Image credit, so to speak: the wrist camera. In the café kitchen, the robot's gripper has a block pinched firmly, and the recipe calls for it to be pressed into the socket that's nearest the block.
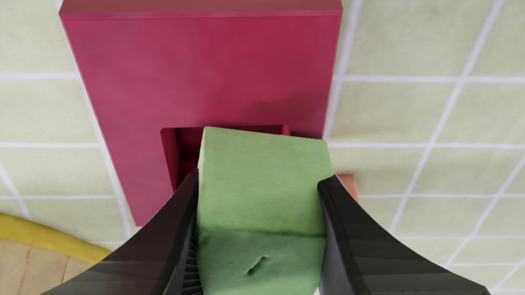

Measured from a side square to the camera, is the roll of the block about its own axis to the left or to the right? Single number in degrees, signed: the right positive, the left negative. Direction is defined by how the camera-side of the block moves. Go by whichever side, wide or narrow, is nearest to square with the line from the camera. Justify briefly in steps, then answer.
Across its leading end, its midline runs from (197, 167) to (312, 180)
Square to the camera, that would run from (197, 175) to (313, 172)
So it's rolled about 11° to the right
Answer: 11
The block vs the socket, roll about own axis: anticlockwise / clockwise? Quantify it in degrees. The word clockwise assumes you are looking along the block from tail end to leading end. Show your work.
Across its leading end, its midline runs from (197, 167) to (312, 180)
Matched to the socket, that would run from (197, 174) to (313, 173)
So it's rolled about 11° clockwise
Answer: 11 deg clockwise
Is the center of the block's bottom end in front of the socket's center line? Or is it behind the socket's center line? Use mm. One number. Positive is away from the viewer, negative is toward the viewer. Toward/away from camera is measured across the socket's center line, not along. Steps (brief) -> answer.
Leading end at (255, 173), socket at (228, 165)
Gap along the axis ≈ 7.5 mm
Pushed straight in, it lands at (255, 154)
Its miss has a component of 10.8 px toward the viewer
Scale that way ≈ 1.97 px/mm
Offset = 10.8 / 1.97 = 5.5 mm
Answer: -5.5
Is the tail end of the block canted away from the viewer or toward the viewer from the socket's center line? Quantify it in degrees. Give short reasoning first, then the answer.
If it were straight, the block would be seen about 53° from end-on
It's seen about 48° from end-on
Its tail end leans 53 - 48 = 5° toward the viewer, so its leading end points away from the viewer
Answer: 5 deg toward
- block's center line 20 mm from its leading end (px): (256, 227)
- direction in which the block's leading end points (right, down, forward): [-0.02, -0.70, 0.71]
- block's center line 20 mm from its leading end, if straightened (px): (257, 231)
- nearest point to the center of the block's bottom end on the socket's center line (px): (227, 184)
